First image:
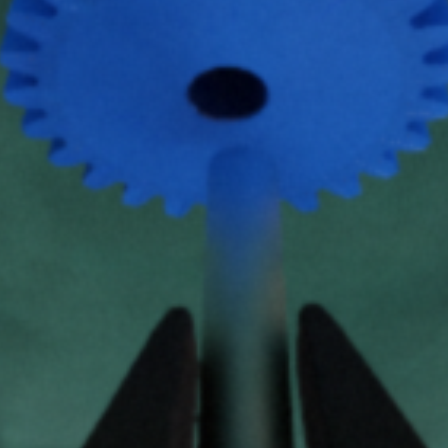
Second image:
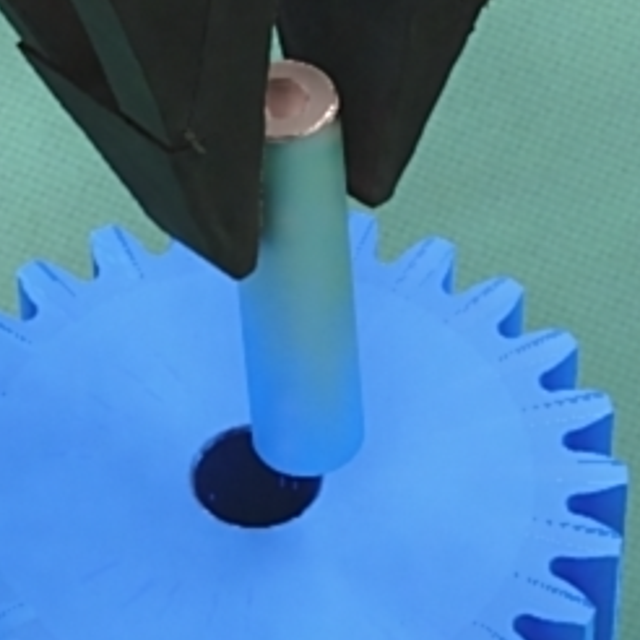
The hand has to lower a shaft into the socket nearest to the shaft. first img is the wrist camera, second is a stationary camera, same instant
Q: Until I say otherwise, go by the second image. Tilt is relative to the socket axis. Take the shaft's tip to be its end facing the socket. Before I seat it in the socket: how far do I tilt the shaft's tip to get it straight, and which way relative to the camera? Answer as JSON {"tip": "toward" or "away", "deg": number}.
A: {"tip": "away", "deg": 3.5}

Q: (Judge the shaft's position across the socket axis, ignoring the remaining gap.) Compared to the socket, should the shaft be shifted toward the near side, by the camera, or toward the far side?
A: Toward the far side, 3.5 mm.

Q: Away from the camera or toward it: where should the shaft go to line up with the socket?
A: Away from it

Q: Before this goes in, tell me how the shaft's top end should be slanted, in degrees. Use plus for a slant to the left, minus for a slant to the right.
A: -3.3°

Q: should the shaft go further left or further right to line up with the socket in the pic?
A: further left
